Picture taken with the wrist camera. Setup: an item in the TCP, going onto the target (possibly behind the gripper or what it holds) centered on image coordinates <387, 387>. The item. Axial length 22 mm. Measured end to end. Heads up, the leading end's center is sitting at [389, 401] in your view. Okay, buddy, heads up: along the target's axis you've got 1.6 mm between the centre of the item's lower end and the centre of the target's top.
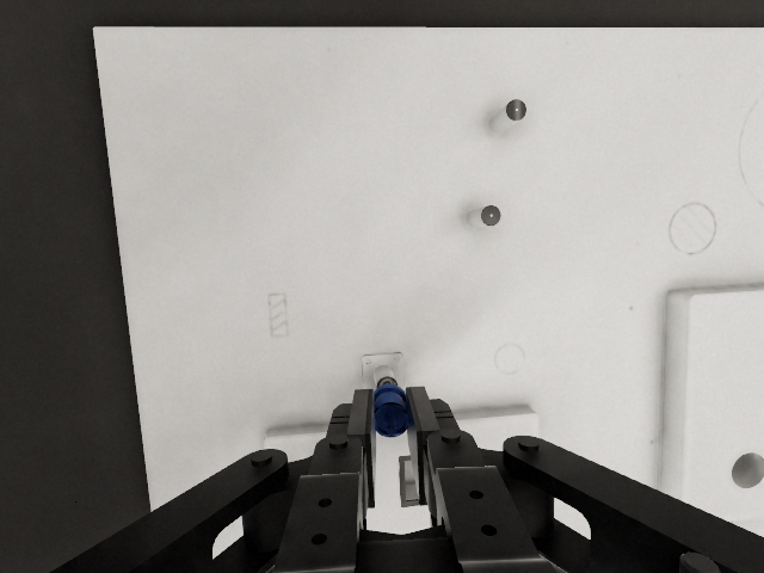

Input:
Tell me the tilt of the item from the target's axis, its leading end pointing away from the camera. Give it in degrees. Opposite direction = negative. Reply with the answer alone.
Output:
-2

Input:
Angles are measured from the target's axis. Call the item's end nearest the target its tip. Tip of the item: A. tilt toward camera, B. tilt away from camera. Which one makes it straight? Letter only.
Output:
B

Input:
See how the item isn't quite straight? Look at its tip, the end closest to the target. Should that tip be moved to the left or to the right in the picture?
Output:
Left

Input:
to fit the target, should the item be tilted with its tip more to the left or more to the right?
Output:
left

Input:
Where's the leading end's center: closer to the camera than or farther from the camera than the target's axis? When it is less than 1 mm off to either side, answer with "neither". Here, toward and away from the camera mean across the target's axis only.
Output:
farther
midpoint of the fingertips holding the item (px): [391, 421]
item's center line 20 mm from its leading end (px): [391, 427]
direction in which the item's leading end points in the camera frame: [-0.02, -0.17, 0.98]
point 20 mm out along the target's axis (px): [393, 408]
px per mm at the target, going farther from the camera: 2.5
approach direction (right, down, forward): [-0.10, -0.11, 0.99]
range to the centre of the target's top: 16.3 cm
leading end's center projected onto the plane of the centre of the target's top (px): [388, 399]
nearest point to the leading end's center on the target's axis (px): [387, 388]
